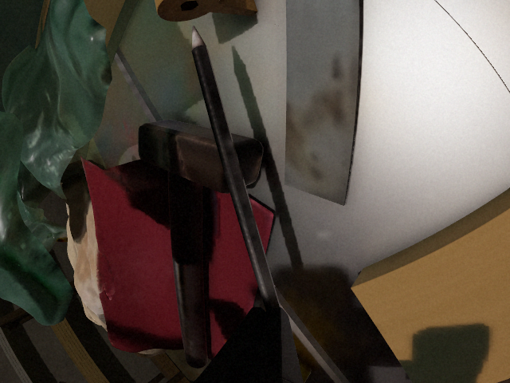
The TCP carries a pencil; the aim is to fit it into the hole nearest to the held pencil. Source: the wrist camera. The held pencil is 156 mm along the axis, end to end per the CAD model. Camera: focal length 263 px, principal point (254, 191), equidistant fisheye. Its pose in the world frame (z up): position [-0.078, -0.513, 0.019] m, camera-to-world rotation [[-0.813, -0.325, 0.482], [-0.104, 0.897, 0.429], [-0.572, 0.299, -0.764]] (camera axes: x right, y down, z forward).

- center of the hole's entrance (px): (188, 5)
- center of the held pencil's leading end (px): (193, 26)
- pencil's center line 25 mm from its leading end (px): (206, 74)
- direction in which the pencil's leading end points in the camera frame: [-0.27, -0.96, -0.12]
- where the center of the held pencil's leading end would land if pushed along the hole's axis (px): (190, 15)
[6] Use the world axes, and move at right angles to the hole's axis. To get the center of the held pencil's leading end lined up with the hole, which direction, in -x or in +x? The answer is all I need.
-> -x
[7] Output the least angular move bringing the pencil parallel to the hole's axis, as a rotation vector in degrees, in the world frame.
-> [-2, -1, -3]
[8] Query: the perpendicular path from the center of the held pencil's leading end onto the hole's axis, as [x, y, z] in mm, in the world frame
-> [-5.9, -2.7, 6.8]
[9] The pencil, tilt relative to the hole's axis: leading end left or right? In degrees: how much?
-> 1° left
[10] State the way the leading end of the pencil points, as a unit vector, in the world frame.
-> [0.47, -0.88, -0.04]
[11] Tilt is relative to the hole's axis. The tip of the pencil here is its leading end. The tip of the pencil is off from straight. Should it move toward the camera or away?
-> toward
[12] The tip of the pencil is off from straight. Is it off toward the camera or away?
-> away
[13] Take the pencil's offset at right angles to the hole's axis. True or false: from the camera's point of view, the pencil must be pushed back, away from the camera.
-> False
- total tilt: 4°
